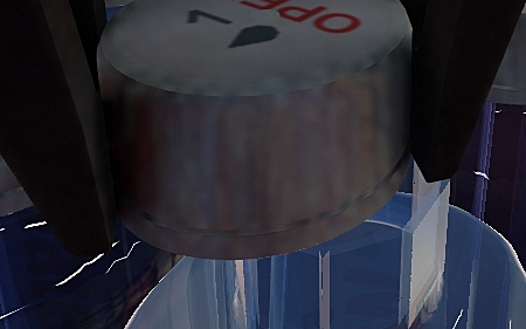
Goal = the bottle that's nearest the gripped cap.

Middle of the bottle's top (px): (342, 177)
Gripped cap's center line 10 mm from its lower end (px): (268, 90)
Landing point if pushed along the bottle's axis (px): (272, 195)
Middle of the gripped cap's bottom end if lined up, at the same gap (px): (342, 147)
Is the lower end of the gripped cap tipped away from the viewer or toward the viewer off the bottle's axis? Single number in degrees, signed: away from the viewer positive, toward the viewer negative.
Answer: -1
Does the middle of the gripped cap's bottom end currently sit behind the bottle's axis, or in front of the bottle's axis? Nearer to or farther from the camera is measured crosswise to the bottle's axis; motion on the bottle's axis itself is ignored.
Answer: In front
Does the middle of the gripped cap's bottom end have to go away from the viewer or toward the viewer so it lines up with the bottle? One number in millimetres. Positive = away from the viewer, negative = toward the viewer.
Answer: 1.8
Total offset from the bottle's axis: 8.3 mm
